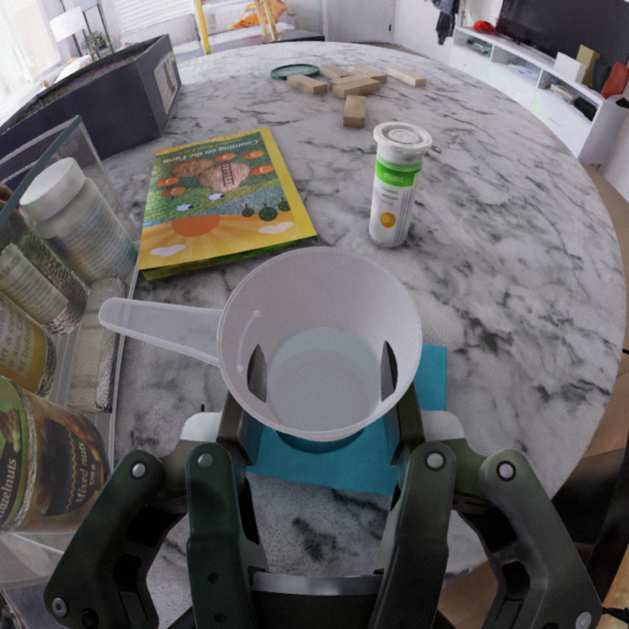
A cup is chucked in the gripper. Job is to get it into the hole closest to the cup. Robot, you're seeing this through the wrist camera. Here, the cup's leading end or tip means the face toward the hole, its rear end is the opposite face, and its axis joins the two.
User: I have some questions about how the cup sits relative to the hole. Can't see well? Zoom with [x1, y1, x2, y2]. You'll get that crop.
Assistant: [240, 280, 470, 510]
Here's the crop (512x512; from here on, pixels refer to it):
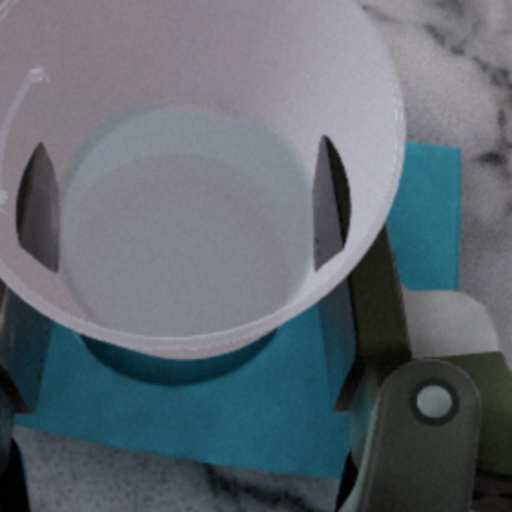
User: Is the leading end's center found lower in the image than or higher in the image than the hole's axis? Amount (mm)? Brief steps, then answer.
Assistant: Leading end at (186, 222), hole at (175, 264)
Gap along the axis ≈ 28.8 mm
Pushed straight in, it lands at (189, 267)
Its miss has a component of 2.8 px toward the bottom of the picture
Scale that way ≈ 4.78 px/mm
Offset = 2.8 / 4.78 = 0.6 mm
Answer: 0.6 mm lower
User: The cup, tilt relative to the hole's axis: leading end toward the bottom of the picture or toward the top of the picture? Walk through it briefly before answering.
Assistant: Leading end at (186, 222)
30 mm back along its center line: (179, 166)
If it were straight, that would be at (182, 147)
The difference has a component of 19.3 px toward the bottom of the picture
At about 7.49 px/mm, that's 19.3 / 7.49 = 2.6 mm
Its rear end leans asin(2.6 / 30) = 5° that way, so its leading end points toward the top of the picture
Answer: up
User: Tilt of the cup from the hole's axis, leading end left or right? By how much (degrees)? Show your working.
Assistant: Leading end at (186, 222)
30 mm back along its center line: (179, 166)
If it were straight, that would be at (182, 147)
The difference has a component of 3.1 px left
At about 8.17 px/mm, that's 3.1 / 8.17 = 0.4 mm
Its rear end leans asin(0.4 / 30) = 1° that way, so its leading end points right
Answer: 1 degree right
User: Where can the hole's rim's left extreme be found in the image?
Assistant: (53, 264)
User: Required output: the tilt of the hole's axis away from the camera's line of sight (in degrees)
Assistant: 15
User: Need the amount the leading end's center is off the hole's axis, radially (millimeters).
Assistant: 2.8
